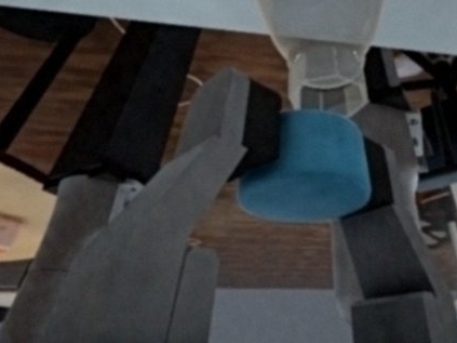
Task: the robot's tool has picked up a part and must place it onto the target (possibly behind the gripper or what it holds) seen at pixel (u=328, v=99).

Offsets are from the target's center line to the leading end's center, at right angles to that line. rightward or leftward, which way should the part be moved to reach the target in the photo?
rightward
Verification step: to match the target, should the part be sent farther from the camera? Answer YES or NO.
YES
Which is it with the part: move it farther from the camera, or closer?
Move it farther from the camera, 8.6 mm.
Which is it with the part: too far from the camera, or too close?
Too close to the camera, 8.6 mm.
